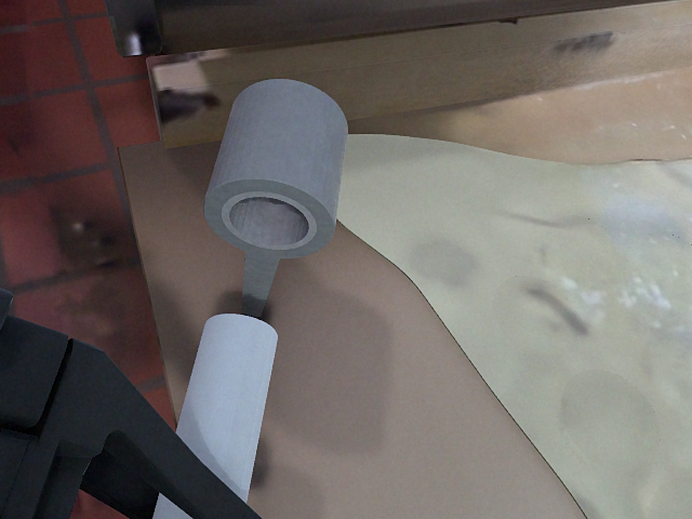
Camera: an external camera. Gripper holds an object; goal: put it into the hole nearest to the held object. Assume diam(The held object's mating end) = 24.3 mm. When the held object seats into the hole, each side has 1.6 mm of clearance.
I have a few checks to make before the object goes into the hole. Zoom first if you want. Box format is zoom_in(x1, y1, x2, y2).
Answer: zoom_in(20, 110, 420, 510)
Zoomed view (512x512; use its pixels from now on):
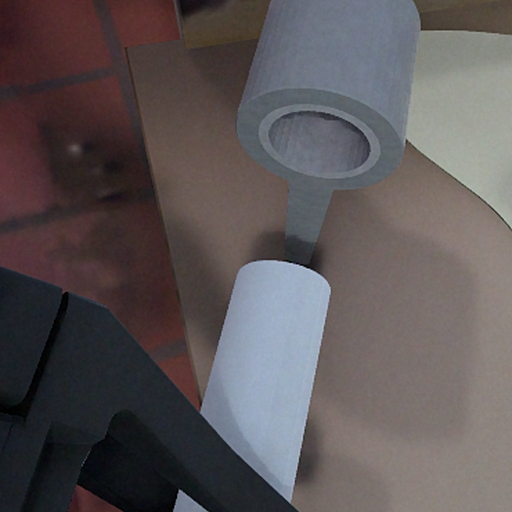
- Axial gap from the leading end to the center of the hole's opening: 34.7 mm
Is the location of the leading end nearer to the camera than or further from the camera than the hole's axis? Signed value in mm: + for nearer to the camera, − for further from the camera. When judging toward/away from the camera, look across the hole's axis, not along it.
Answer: -15.2
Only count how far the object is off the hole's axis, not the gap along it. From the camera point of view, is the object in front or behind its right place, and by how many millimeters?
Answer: Behind, 15.2 mm
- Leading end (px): (284, 282)
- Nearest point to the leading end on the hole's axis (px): (295, 257)
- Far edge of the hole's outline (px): (313, 171)
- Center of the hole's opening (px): (319, 143)
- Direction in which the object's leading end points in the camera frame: [0.10, -0.83, 0.55]
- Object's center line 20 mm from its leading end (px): (268, 355)
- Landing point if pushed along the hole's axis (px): (308, 173)
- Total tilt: 1°
